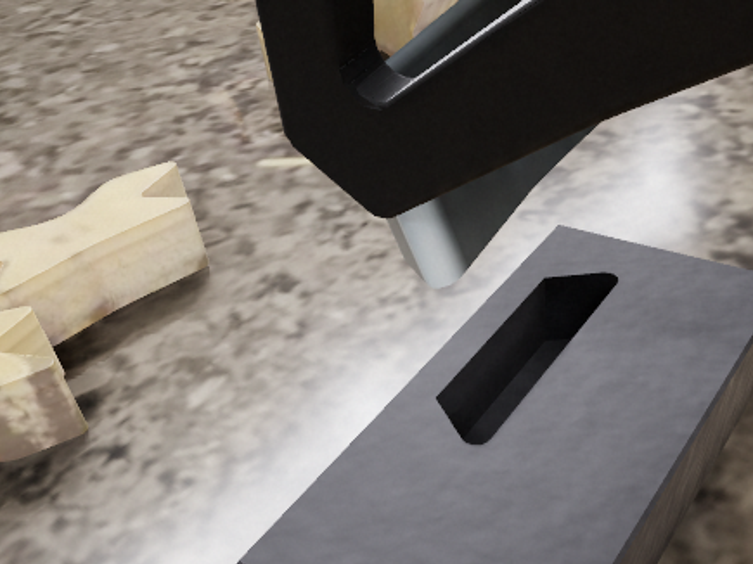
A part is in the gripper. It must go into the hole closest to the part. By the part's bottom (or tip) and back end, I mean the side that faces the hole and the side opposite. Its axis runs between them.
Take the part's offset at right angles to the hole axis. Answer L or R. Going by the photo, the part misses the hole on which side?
L

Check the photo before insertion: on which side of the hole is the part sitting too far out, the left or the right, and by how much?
The left, 1.1 mm

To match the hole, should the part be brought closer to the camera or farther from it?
Farther

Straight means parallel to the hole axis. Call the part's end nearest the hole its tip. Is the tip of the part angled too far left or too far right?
Too far right

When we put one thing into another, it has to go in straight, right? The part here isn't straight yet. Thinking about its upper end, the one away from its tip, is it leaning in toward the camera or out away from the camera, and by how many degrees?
Out away from the camera, 7 degrees.

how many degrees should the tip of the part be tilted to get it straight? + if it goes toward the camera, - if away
-7°
